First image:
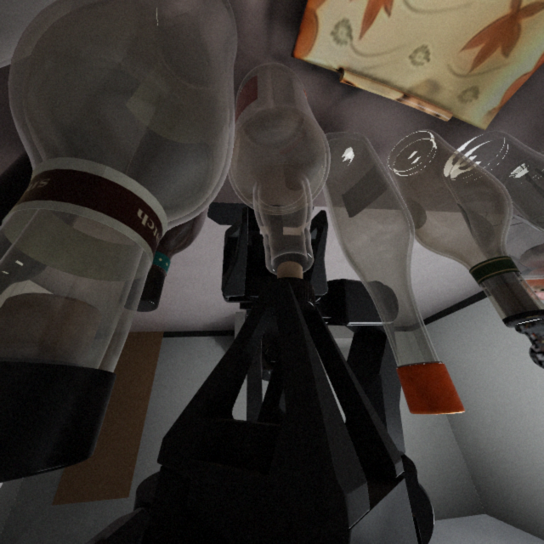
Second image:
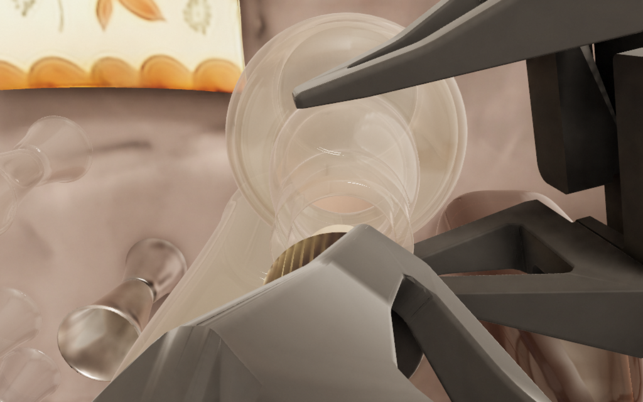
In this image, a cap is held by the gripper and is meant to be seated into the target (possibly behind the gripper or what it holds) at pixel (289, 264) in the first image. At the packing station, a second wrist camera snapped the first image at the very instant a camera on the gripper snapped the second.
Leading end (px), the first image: [290, 267]
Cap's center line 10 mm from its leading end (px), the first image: [289, 281]
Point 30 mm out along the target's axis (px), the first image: [295, 309]
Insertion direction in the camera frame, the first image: [-0.05, -0.85, 0.53]
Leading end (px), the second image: [340, 255]
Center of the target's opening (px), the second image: [341, 249]
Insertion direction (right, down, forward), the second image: [0.04, -0.33, 0.94]
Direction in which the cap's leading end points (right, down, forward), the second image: [0.04, -0.44, 0.90]
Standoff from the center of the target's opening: 2.9 mm
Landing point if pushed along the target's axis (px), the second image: [340, 249]
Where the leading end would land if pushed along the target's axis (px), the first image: [289, 264]
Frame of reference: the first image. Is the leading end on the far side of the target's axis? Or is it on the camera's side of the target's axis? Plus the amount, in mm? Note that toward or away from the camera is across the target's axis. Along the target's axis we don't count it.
0.1 mm to the camera's side
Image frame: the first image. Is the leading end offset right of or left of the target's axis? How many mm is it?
0.2 mm left
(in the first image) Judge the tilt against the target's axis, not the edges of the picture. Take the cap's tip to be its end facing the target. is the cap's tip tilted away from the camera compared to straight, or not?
yes
